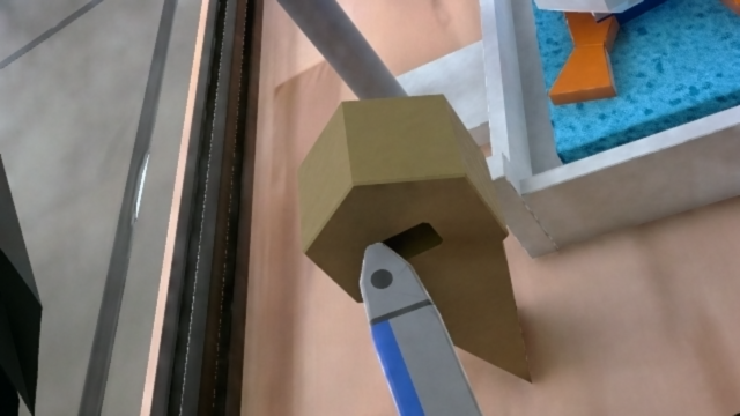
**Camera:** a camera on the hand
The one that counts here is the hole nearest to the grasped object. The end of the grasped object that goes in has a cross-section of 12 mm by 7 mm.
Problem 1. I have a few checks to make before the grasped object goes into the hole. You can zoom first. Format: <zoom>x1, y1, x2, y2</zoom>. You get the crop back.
<zoom>200, 126, 490, 416</zoom>
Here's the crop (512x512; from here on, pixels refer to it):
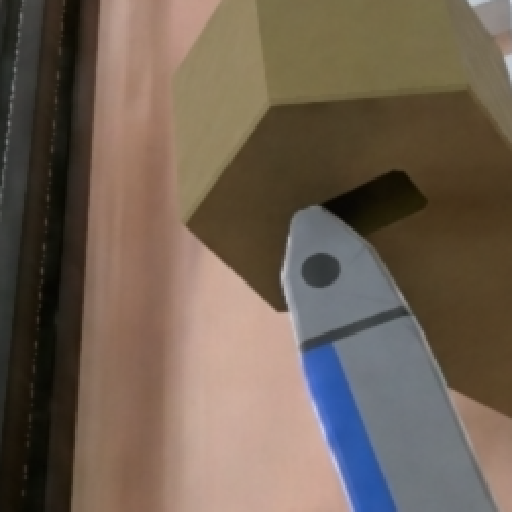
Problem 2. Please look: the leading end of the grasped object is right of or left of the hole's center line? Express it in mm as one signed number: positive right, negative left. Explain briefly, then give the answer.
Leading end at (309,221), hole at (365,210)
Gap along the axis ≈ 3.0 mm
Pushed straight in, it lands at (306,201)
Its miss has a component of 56.5 px left
Scale that way ≈ 9.21 px/mm
Offset = 56.5 / 9.21 = 6.1 mm
=> -6.1
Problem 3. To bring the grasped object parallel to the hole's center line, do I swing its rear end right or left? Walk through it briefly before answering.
Leading end at (309,221)
30 mm back along its center line: (409,475)
If it were straight, that would be at (345,470)
The difference has a component of 62.7 px right
At about 10.82 px/mm, that's 62.7 / 10.82 = 5.8 mm
Its rear end leans asin(5.8 / 30) = 11° that way, so its leading end points left
=> left
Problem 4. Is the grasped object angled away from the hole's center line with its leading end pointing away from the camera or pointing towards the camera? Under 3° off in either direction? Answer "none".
towards
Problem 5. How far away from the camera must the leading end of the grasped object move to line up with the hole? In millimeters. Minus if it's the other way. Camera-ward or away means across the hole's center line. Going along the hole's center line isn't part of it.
3.1
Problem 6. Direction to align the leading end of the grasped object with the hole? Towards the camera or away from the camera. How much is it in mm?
away, 3.1 mm
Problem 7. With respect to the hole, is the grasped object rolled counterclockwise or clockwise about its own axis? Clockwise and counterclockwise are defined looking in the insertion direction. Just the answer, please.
clockwise
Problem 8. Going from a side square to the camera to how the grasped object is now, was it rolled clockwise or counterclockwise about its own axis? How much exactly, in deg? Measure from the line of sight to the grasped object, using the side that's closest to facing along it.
clockwise, 4°
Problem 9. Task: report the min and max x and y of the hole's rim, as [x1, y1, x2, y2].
[297, 166, 432, 251]
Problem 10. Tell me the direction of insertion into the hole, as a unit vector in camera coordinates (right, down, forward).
[-0.11, -0.72, 0.69]
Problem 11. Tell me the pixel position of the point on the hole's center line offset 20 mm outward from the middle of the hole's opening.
(392,361)
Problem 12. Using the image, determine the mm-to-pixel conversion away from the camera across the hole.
5.9
